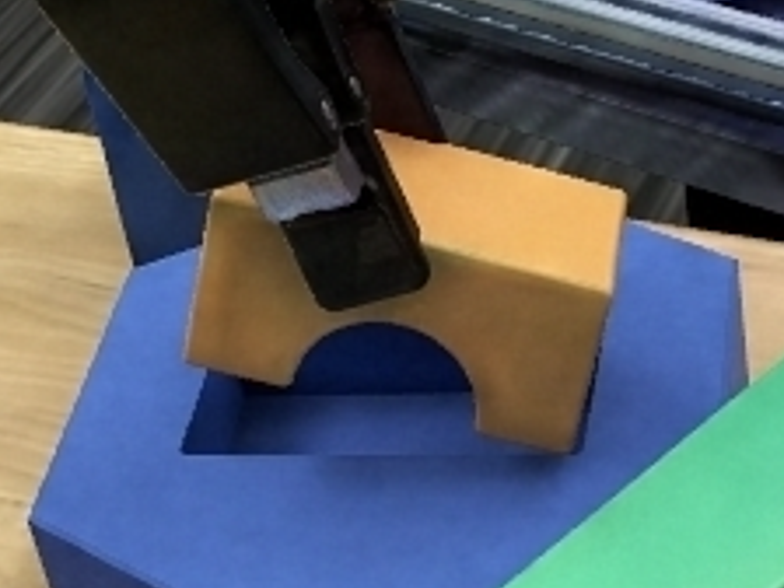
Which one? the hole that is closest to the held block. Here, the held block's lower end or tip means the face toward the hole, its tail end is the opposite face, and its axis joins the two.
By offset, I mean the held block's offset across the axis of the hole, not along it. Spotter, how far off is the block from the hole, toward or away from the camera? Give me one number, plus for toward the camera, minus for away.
+9.3 mm

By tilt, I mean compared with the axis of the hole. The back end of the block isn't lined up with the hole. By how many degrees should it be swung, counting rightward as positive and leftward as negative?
-21°

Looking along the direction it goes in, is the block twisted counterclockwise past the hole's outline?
Yes.

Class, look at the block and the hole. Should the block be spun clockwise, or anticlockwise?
clockwise
